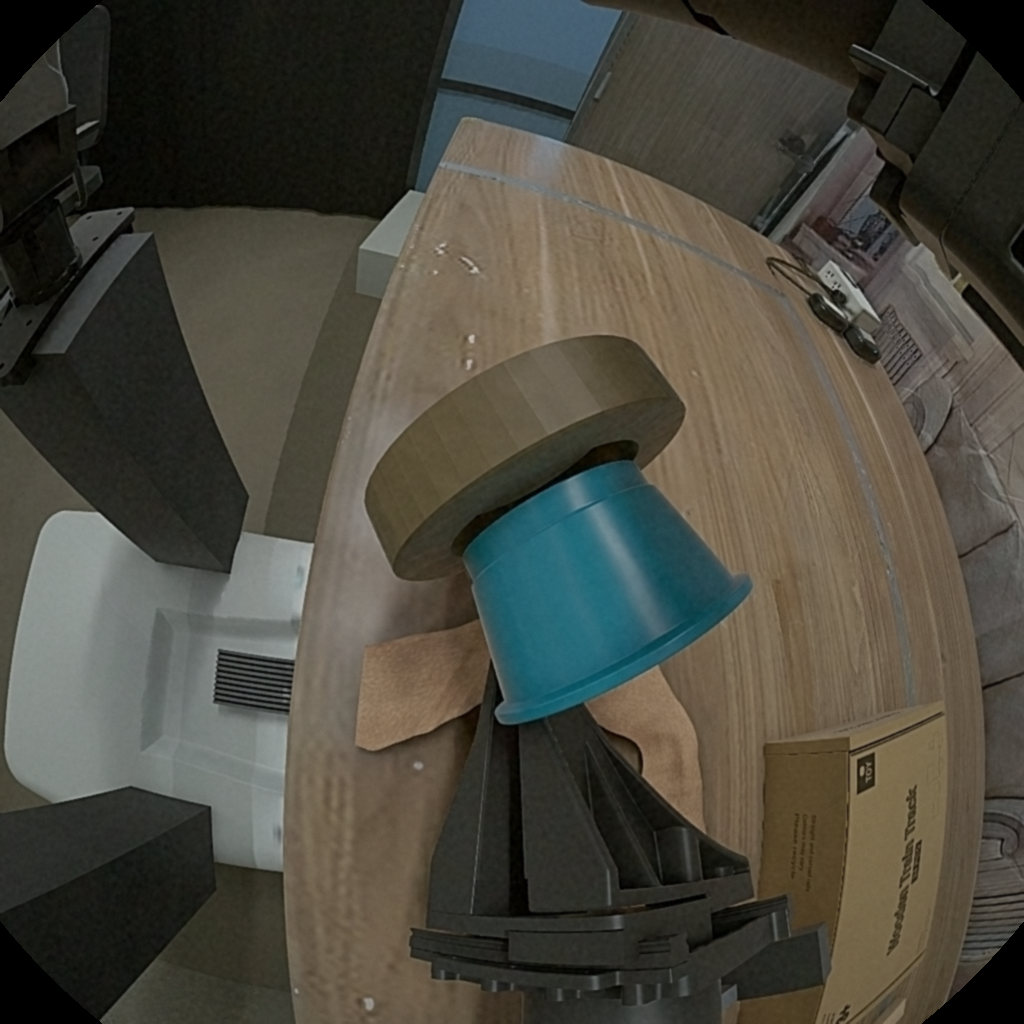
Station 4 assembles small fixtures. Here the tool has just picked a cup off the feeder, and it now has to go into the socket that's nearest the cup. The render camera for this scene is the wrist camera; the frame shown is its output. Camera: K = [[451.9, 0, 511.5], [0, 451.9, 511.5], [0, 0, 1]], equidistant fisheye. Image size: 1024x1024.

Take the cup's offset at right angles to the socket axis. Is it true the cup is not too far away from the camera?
Yes
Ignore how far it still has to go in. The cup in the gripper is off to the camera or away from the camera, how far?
To the camera, 3.2 mm.
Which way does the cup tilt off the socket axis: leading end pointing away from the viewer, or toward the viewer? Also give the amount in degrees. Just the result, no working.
away, 1°
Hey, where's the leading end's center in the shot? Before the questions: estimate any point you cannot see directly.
x=551, y=516
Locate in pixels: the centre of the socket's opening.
x=547, y=503
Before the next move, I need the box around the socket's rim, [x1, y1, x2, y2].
[451, 439, 638, 556]
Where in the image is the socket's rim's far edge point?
x=557, y=520
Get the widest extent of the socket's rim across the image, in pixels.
216 px
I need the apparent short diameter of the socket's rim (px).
50 px
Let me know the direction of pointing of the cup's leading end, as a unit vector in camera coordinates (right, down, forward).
[-0.45, -0.85, 0.26]
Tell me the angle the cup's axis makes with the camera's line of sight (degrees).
78°
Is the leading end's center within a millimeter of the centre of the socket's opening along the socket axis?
no
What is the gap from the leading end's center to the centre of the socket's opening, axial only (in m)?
0.0045 m
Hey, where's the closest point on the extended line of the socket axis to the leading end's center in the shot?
x=555, y=516
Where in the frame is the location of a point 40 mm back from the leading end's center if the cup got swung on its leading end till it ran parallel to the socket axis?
x=624, y=643
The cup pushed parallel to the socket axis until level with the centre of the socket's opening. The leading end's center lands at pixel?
x=544, y=502
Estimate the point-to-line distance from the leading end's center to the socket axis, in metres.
0.0033 m
